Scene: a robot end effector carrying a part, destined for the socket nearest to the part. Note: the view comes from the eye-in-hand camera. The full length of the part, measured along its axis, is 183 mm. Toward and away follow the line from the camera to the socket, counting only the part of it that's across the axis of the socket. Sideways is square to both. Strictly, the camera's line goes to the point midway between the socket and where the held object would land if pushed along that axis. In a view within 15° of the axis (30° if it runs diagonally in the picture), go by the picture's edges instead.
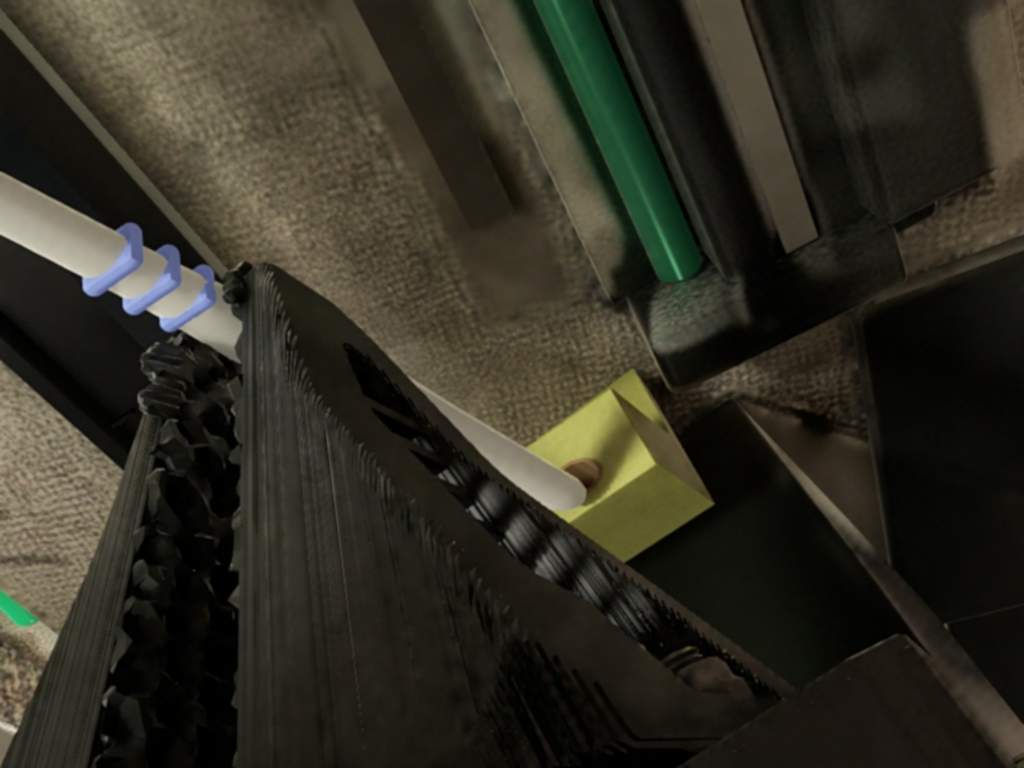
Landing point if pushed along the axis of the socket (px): (581, 503)
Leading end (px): (576, 501)
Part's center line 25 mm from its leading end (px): (522, 473)
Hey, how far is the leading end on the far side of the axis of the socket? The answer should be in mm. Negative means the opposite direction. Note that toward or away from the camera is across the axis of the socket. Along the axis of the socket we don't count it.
-3.9
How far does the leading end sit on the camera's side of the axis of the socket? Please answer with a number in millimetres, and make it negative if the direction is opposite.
3.9
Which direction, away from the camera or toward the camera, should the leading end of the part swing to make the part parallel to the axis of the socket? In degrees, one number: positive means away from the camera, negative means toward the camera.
1
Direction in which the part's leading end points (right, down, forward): [0.48, 0.33, 0.81]
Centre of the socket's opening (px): (576, 478)
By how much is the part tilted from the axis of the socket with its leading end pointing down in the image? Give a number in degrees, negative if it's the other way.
1
